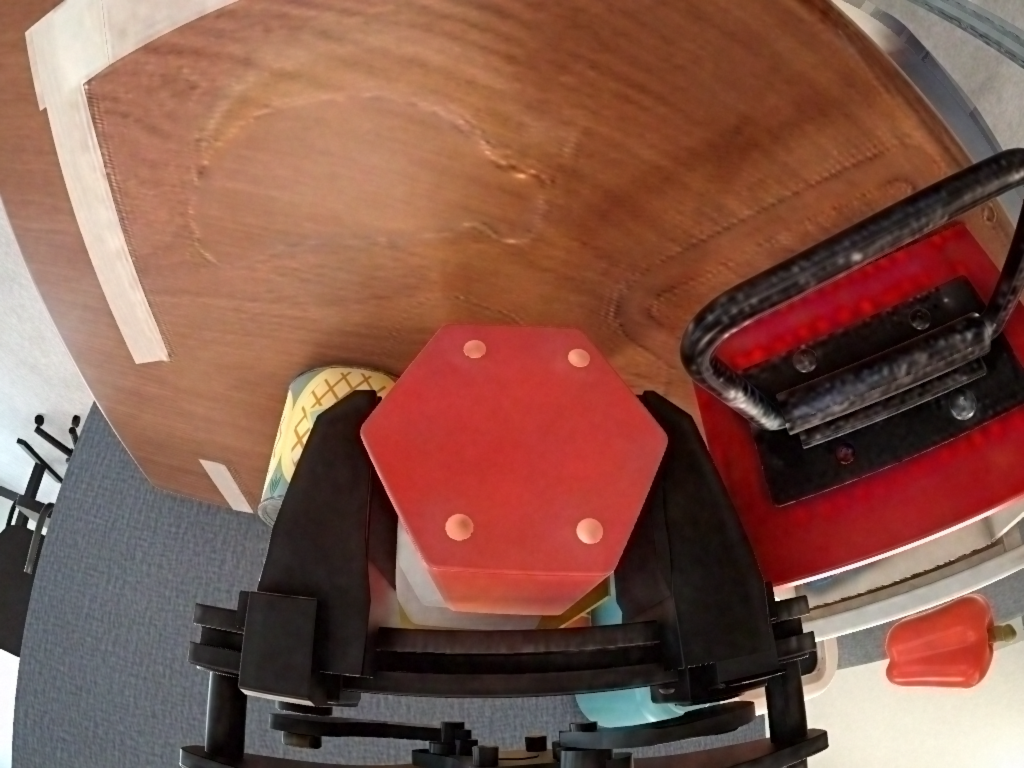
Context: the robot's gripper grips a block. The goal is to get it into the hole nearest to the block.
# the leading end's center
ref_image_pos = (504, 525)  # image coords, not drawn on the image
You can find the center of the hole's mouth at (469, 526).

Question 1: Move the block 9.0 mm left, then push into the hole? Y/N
No. Swing the block's back end 10° left and 13° toward the bottom of the picture, pivoting on its leading end. Then make that move, and push it straight in.
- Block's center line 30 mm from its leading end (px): (513, 464)
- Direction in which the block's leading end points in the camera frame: [-0.06, 0.56, 0.83]
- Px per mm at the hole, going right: 4.4
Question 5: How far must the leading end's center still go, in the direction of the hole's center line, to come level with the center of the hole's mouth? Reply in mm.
Unclear when looking along the axis: probably 0 to 11 mm. A side view would help.
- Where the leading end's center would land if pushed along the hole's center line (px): (509, 527)
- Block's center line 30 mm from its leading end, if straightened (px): (478, 509)
